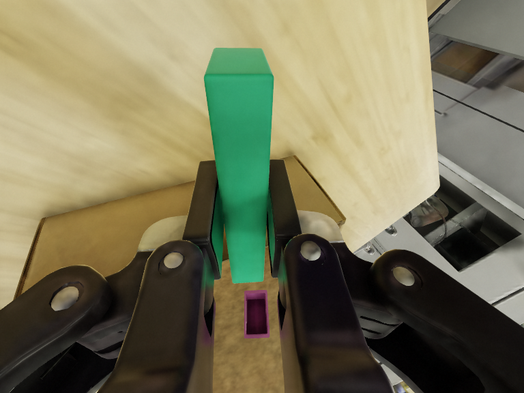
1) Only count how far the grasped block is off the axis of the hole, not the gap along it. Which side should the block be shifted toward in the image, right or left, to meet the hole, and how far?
Right, 5.3 mm

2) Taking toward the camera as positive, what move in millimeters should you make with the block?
1.5 mm

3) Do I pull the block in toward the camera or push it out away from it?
Pull it in toward the camera, 1.5 mm.

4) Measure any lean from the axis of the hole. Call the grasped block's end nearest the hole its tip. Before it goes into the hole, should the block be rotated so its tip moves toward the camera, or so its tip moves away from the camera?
It should be rotated so its tip moves away from the camera.

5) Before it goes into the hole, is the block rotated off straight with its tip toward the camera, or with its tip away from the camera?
It's rotated with its tip toward the camera.

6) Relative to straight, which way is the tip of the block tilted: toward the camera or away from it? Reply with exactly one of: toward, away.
toward
